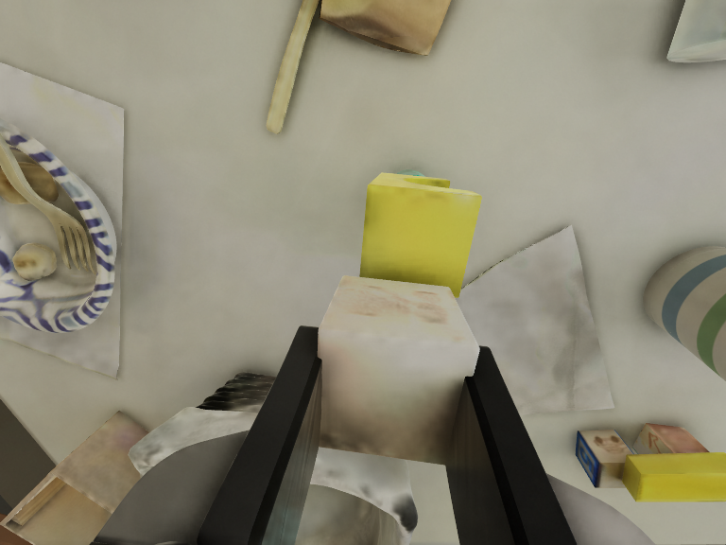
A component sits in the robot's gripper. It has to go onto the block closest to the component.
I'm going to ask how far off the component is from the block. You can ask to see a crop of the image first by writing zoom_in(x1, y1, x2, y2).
zoom_in(270, 110, 660, 500)
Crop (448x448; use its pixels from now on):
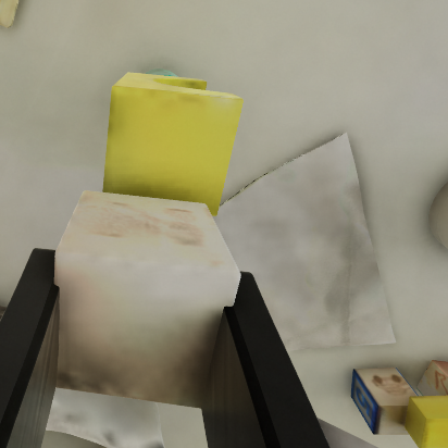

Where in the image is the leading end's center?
(137, 250)

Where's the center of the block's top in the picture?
(167, 154)

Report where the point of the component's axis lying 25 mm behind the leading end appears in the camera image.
(136, 322)

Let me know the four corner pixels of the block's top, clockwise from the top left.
(111, 84), (245, 97), (217, 217), (100, 203)

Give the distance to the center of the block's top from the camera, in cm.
8.2 cm

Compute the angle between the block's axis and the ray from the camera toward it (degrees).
16 deg

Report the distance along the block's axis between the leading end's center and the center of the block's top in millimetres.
7.7 mm

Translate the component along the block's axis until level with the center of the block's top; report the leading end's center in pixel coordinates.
(138, 234)

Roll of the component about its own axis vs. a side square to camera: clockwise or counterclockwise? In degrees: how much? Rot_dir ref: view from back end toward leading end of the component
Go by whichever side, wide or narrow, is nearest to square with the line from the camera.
Clockwise, 6 deg

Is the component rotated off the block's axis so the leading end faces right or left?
Left

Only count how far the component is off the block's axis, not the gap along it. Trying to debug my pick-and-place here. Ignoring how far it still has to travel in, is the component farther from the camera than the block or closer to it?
Farther

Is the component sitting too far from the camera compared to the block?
Yes

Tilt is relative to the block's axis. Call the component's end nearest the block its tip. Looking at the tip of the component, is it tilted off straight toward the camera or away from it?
Away

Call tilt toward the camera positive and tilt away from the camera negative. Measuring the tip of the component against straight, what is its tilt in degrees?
-2°

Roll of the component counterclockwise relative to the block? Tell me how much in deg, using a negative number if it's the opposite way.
0

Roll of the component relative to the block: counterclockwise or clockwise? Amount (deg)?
0 deg

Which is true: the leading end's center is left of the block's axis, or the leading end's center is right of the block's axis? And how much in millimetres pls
Left, 7.7 mm

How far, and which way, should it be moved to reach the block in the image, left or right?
7.7 mm right
